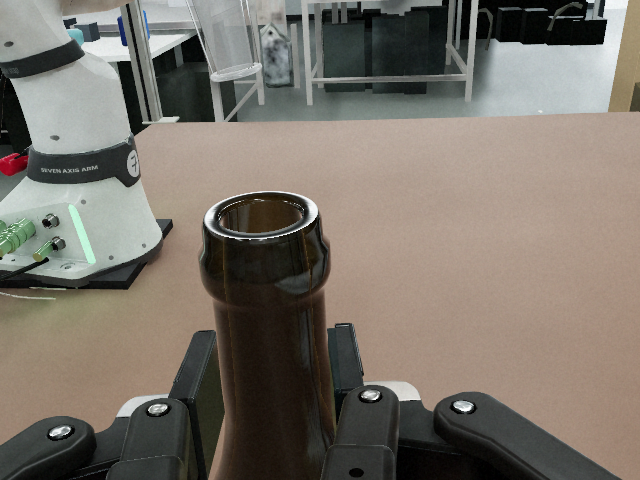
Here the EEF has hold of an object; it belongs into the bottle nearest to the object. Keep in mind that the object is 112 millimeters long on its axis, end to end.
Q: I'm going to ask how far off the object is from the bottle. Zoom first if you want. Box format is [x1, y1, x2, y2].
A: [100, 0, 400, 300]
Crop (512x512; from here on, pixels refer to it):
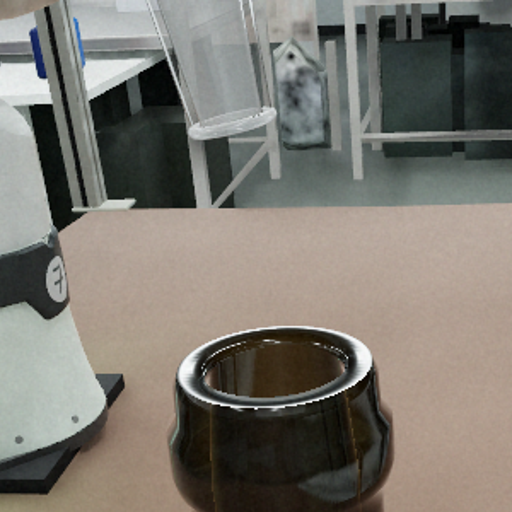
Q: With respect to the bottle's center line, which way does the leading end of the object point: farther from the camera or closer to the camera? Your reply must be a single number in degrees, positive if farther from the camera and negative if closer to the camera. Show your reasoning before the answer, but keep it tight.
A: If it were straight, the object would be seen about 79° from end-on
It's seen about 83° from end-on
Its tail end leans 83 - 79 = 4° farther from the camera, so its leading end points closer to the camera
So: -4
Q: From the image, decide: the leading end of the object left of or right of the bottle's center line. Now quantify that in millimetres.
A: Left, 2.2 mm
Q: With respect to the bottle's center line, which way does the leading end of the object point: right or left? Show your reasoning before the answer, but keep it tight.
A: Leading end at (234,129)
10 mm back along its center line: (213,53)
If it were straight, that would be at (225,51)
The difference has a component of 12.0 px left
At about 7.65 px/mm, that's 12.0 / 7.65 = 1.6 mm
Its tail end leans asin(1.6 / 10) = 9° that way, so its leading end points right
So: Right
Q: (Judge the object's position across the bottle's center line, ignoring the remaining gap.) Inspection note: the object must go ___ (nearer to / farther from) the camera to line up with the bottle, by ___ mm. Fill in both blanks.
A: Nearer to, 10.4 mm
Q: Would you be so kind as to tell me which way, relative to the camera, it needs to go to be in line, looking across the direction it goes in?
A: Toward the camera
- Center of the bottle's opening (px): (275,364)
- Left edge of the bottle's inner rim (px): (203,371)
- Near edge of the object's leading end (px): (234,135)
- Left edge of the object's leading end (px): (189,139)
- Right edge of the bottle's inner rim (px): (345,357)
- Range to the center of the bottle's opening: 14.0 cm
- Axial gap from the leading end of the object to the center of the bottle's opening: 30.9 mm
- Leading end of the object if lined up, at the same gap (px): (252,143)
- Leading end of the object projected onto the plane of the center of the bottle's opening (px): (257,337)
